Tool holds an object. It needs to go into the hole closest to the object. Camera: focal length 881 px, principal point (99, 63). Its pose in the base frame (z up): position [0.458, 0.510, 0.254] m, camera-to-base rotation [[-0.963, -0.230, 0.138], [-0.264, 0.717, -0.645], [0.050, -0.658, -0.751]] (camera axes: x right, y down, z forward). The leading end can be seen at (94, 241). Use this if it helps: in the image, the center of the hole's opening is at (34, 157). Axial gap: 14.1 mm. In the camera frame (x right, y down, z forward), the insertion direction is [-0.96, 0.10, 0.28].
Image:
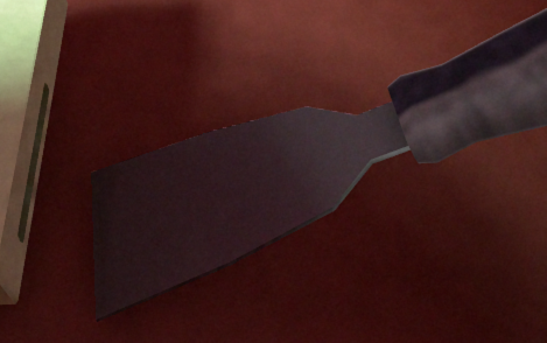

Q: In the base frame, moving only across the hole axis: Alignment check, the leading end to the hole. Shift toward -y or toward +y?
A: -y

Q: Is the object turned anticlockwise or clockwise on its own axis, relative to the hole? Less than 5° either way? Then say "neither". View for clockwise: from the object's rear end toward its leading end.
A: neither

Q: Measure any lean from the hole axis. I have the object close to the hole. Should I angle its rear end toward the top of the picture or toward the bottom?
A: Bottom

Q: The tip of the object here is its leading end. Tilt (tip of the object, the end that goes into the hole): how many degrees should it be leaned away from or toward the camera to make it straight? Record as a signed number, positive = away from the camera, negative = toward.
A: -9.0°

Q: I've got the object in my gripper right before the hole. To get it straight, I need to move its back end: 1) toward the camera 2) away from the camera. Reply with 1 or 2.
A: 2

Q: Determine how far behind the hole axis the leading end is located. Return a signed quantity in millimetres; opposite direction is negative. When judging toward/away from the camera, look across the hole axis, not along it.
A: 6.9

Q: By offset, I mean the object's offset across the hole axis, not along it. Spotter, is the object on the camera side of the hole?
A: No

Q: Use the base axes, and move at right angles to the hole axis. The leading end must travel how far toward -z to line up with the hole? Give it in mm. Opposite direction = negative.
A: -18.6

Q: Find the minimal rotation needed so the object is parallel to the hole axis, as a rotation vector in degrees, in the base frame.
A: [0, -17, -8]

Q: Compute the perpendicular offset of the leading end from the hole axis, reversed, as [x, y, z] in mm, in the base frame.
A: [8.9, -15.4, 18.6]

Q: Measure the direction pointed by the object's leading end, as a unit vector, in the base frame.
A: [0.77, 0.27, -0.57]
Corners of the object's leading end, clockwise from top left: (91, 172), (92, 173), (97, 321), (95, 319)
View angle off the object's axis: 64.1°
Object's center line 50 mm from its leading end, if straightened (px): (270, 232)
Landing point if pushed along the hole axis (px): (47, 244)
